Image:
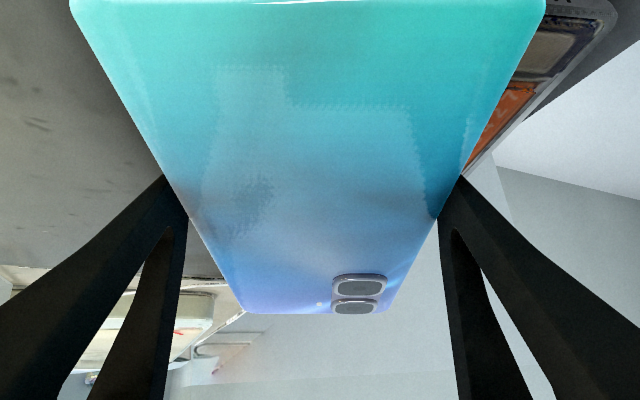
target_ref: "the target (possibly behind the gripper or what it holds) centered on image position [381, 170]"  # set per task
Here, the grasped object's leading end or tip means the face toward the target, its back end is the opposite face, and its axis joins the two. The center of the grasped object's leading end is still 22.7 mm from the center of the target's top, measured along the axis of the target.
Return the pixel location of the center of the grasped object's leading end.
[313, 237]
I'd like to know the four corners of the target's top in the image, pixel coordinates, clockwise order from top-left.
[309, 77], [539, 91], [419, 219], [285, 219]
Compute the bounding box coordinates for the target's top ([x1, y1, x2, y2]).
[285, 77, 539, 219]
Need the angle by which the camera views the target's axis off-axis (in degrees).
60.7 degrees
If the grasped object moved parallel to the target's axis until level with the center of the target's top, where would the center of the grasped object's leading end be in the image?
[310, 175]
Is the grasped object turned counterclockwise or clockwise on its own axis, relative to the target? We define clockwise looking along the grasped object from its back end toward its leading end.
counterclockwise
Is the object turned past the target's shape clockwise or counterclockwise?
counterclockwise
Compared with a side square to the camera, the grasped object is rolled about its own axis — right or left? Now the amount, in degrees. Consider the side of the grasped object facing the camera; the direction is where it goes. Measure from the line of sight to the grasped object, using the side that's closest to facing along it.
left, 0.9 degrees
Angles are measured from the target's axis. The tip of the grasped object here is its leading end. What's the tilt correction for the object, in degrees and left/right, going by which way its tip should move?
3.0° left
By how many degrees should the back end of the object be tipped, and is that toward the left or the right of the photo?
3.0°, toward the right.
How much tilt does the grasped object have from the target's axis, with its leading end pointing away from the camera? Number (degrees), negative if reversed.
6.5
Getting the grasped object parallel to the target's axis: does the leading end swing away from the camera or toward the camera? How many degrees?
toward, 6.5 degrees
